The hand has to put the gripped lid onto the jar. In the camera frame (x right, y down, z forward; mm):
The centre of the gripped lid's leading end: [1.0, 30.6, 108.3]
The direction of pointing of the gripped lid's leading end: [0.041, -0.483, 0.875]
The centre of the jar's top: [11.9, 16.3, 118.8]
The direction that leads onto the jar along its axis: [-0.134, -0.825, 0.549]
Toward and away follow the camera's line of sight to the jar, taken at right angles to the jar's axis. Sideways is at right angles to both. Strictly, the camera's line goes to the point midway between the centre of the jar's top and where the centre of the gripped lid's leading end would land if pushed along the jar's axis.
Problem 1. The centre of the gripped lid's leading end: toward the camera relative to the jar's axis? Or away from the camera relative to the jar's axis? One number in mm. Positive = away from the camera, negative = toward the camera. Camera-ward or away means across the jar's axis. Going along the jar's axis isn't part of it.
-2
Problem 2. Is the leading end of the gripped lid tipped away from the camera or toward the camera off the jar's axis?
Away
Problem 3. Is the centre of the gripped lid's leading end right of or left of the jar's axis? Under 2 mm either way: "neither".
Left
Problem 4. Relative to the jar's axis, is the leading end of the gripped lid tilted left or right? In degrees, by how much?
6.2 degrees right
